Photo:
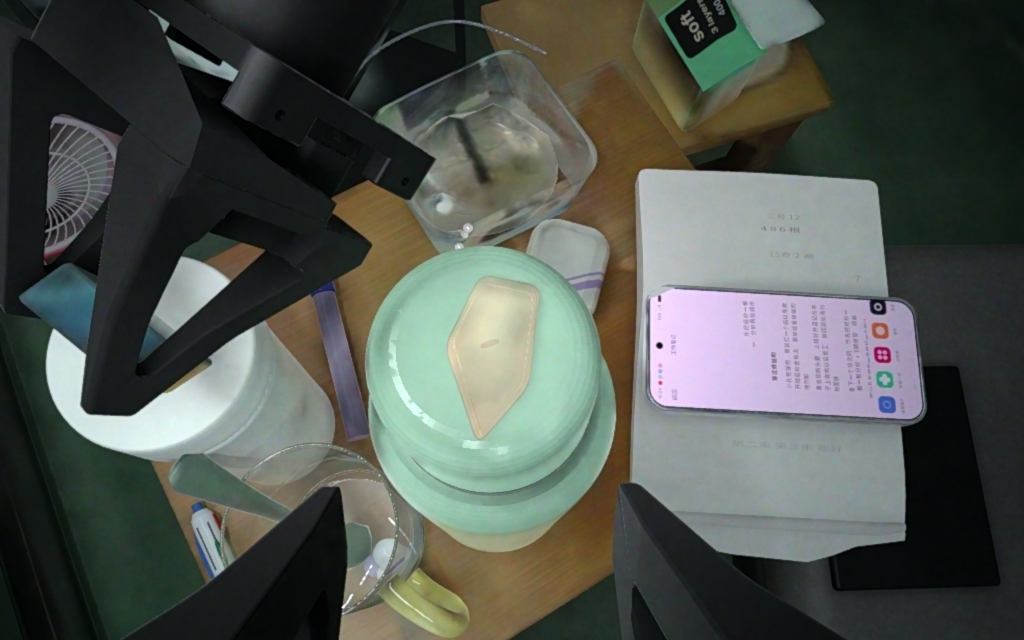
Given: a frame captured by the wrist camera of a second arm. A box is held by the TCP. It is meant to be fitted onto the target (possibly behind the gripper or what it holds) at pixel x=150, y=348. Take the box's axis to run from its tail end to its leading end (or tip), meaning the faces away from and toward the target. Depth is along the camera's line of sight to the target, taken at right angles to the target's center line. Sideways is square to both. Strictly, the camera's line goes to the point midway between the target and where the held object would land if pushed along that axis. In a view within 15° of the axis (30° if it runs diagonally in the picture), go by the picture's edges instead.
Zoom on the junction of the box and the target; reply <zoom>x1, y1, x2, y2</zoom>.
<zoom>0, 130, 460, 590</zoom>
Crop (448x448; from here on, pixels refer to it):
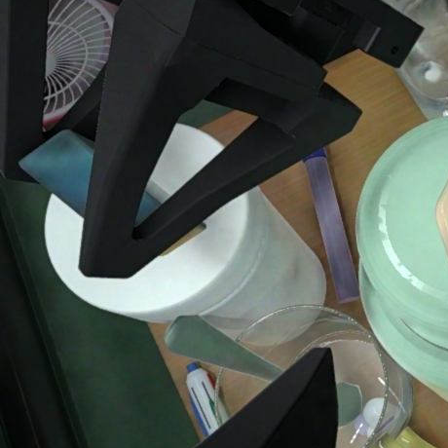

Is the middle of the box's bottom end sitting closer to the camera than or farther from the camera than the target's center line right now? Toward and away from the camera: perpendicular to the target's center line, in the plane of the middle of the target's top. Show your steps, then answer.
Leading end at [141, 207], target at [146, 213]
Gap along the axis ≈ 33.3 mm
Pushed straight on, it lands at [180, 231]
Its miss has a component of 38.6 px closer to the camera
Scale that way ≈ 2.69 px/mm
Offset = 38.6 / 2.69 = 14.3 mm
Answer: closer

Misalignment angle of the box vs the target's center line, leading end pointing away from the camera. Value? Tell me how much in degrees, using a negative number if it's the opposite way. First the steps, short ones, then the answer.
Leading end at [141, 207]
20 mm back along its center line: [100, 189]
If it were straight, that would be at [112, 188]
The difference has a component of 8.9 px farther from the camera
At about 3.31 px/mm, that's 8.9 / 3.31 = 2.7 mm
Its tail end leans asin(2.7 / 20) = 8° that way, so its leading end points closer to the camera
Answer: -8

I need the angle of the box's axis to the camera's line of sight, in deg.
36°

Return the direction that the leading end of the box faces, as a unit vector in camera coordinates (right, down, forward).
[0.13, 0.27, 0.95]
